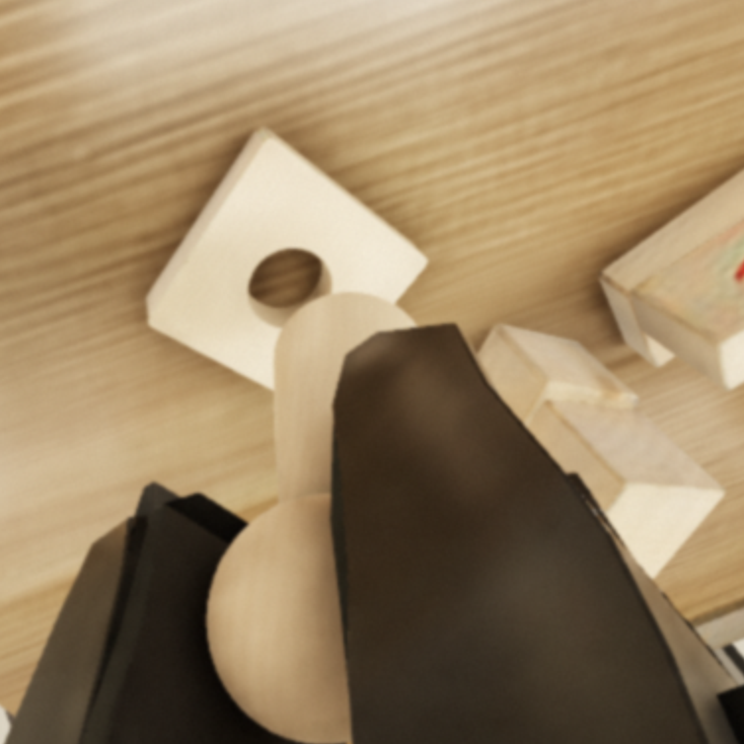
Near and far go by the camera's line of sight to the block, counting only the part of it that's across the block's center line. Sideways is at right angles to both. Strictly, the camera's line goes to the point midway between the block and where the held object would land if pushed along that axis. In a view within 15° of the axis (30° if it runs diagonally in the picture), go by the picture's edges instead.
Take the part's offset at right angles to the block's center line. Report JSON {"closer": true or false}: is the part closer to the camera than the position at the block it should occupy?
{"closer": true}
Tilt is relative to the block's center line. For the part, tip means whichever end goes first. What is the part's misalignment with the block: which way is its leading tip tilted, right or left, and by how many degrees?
Right, 14 degrees
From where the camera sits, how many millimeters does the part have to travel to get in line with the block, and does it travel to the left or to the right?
4.2 mm, to the left
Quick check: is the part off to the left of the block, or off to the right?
It's off to the right.
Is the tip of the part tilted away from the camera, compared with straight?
Yes
